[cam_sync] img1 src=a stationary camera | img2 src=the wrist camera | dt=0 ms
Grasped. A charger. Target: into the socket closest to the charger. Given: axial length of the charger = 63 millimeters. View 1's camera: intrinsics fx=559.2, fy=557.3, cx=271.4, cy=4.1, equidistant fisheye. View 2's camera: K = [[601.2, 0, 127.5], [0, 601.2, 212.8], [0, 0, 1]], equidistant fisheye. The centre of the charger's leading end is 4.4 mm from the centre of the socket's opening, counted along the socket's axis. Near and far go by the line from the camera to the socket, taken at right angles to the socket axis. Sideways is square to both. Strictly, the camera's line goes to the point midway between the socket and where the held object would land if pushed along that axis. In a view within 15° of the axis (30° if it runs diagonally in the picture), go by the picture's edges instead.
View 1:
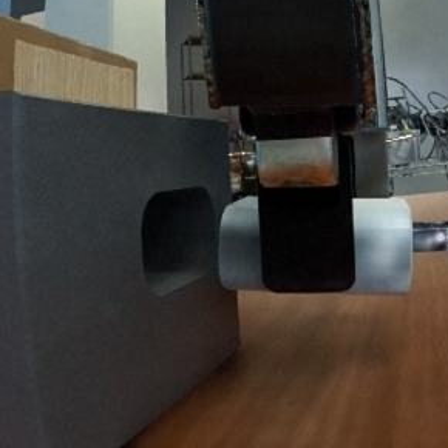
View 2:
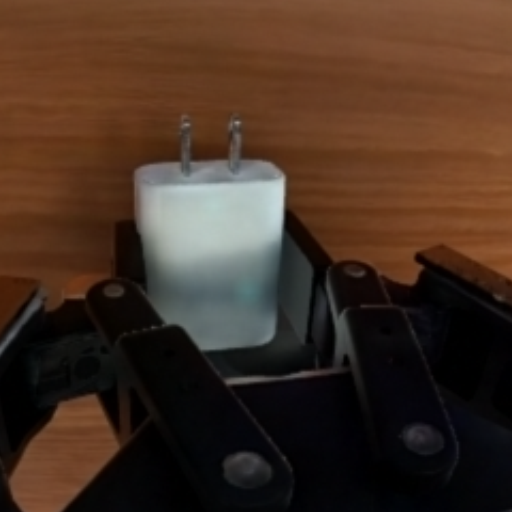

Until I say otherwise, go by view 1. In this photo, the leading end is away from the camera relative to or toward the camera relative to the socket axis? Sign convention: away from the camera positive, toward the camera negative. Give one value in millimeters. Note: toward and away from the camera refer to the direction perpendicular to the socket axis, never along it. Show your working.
View 1: leading end at [235, 239], socket at [182, 237]
View 2: leading end at [207, 330], socket at [286, 352]
Let g be the gap along the axis, d the offset away from view 1's camera, and s the offset downward in view 1
s ≈ 0.3 mm
In view 1 it looks 14.9 mm out along the axis: 0.9 g + 0.44 d = 14.9
In view 2 it looks -24.0 mm across the axis (right is positive): -0.97 d - 0.26 s = -24.0
Solving: g = 4.5 mm, d = 24.7 mm
So: 24.7
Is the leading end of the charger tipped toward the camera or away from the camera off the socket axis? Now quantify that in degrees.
toward, 8 degrees
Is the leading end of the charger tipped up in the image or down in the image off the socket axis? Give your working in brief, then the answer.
Leading end at [235, 239]
50 mm back along its center line: [416, 243]
If it were straight, that would be at [416, 234]
The difference has a component of 9.5 px down in the image
At about 3.64 px/mm, that's 9.5 / 3.64 = 2.6 mm
Its tail end leans asin(2.6 / 50) = 3° that way, so its leading end points up in the image
So: up
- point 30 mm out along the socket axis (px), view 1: [302, 238]
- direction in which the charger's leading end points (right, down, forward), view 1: [-0.99, 0.02, 0.17]
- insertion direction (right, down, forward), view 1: [-0.95, 0.13, 0.27]
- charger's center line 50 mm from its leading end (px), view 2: [208, 161]
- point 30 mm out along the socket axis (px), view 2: [310, 263]
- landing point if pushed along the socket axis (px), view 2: [204, 342]
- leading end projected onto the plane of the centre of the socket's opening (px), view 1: [221, 239]
